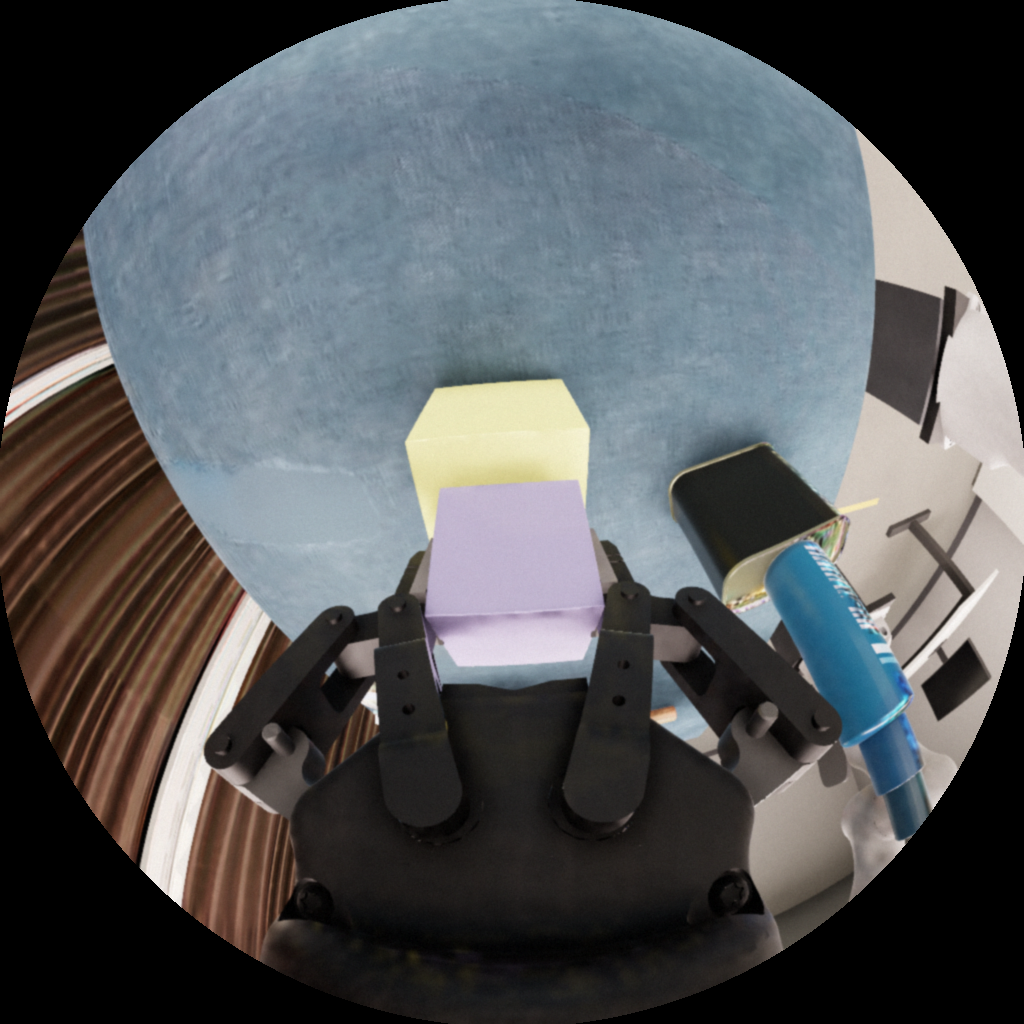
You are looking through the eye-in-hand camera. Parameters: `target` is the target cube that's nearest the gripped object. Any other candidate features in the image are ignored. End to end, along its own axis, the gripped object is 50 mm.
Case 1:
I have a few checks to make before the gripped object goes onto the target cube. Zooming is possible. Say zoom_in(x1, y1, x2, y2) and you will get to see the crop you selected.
zoom_in(370, 330, 750, 710)
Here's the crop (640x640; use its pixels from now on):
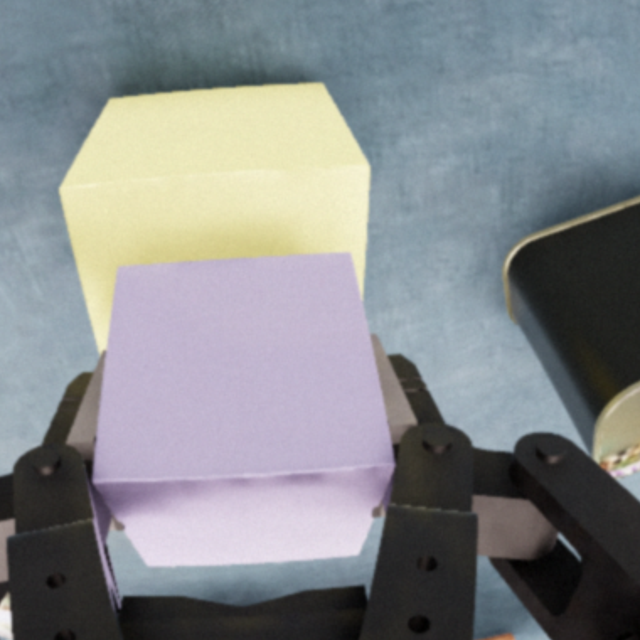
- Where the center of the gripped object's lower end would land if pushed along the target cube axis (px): [238, 312]
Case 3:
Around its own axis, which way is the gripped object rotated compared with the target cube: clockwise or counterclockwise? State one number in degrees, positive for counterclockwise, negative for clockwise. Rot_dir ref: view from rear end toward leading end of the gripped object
0
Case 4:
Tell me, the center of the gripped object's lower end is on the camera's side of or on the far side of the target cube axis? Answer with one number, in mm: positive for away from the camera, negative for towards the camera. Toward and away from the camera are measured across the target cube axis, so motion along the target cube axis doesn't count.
3.0
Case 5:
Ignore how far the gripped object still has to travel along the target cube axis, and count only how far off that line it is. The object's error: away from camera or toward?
Away from the camera.
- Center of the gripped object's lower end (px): [239, 330]
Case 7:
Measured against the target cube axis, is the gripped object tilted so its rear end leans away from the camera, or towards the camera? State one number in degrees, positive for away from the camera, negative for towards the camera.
13
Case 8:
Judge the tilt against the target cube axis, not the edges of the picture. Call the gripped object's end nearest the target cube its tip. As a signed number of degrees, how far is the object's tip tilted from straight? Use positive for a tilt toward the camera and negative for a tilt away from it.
+13°
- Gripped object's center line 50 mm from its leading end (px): [248, 529]
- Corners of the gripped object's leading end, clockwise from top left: [116, 264], [351, 250], [334, 381], [154, 391]
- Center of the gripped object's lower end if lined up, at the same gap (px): [224, 321]
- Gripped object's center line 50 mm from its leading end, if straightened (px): [247, 503]
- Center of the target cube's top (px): [224, 303]
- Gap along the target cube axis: 7.3 mm
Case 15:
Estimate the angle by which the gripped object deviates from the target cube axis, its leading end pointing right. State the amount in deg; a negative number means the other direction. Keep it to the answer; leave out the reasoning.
0
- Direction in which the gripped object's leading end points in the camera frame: [-0.04, -0.76, 0.65]
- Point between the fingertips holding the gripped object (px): [242, 388]
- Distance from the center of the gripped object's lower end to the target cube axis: 4.7 mm
